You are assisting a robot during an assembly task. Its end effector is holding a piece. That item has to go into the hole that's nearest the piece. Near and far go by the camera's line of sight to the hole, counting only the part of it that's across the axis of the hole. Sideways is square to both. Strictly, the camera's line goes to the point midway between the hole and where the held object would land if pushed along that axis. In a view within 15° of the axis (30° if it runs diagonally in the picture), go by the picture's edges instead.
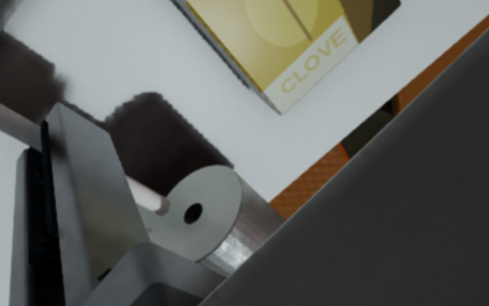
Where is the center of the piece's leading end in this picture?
(164, 207)
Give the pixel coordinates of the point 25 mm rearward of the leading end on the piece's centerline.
(110, 177)
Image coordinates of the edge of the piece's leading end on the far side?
(161, 204)
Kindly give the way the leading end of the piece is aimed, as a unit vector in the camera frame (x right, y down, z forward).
[0.73, 0.39, 0.55]
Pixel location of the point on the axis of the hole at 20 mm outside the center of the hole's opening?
(155, 184)
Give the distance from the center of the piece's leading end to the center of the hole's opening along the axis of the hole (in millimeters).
5.0 mm
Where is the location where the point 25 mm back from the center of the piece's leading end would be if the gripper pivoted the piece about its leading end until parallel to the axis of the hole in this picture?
(115, 171)
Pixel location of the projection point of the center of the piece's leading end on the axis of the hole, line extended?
(184, 206)
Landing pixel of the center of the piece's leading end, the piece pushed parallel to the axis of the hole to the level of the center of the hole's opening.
(173, 214)
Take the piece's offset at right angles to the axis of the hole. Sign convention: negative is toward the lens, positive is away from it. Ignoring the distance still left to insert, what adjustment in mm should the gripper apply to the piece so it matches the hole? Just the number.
-9.3
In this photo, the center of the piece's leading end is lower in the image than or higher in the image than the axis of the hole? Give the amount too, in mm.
lower, 4.6 mm
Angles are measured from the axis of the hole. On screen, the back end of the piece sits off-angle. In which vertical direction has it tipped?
Down
